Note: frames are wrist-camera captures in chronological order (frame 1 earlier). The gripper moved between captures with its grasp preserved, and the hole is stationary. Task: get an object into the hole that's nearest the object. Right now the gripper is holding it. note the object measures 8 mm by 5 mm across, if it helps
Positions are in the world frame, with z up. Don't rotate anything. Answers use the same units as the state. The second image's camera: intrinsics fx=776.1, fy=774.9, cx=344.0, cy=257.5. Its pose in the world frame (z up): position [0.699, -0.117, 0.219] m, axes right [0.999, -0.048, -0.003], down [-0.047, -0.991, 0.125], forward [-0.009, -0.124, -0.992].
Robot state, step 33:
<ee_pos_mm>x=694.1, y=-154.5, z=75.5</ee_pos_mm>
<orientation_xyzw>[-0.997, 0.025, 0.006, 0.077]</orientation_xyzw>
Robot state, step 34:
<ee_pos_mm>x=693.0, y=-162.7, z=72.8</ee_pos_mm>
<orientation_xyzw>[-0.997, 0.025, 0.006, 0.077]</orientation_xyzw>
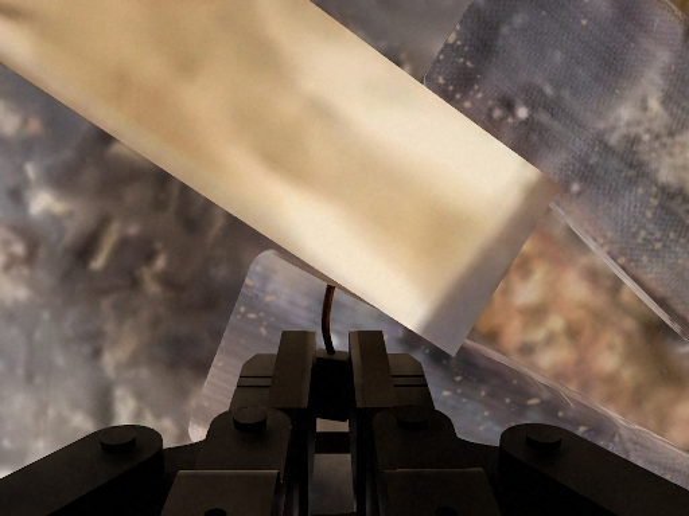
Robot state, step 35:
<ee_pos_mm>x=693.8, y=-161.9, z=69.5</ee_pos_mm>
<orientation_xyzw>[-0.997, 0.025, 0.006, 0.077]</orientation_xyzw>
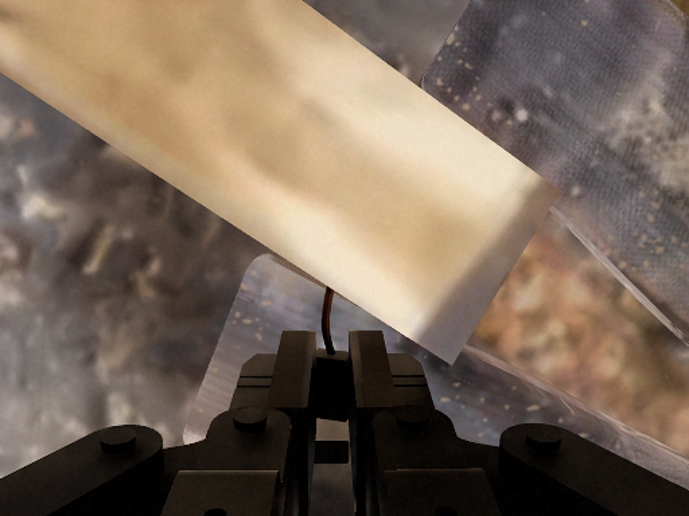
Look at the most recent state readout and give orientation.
[-0.997, 0.025, 0.006, 0.077]
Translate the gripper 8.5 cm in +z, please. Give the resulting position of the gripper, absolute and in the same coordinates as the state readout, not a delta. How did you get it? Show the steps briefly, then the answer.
Now at x=693.8, y=-161.9, z=69.5
Move by x=0.0, y=0.0, z=85.0
x: 693.8 + 0.0 = 693.8
y: -161.9 + 0.0 = -161.9
z: 69.5 + 85.0 = 154.5
So: x=693.8, y=-161.9, z=154.5
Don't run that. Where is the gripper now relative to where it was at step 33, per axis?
x=-0.3, y=-7.4, z=-6.0
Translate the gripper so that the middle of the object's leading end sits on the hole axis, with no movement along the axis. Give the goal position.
x=691.8, y=-162.7, z=72.8
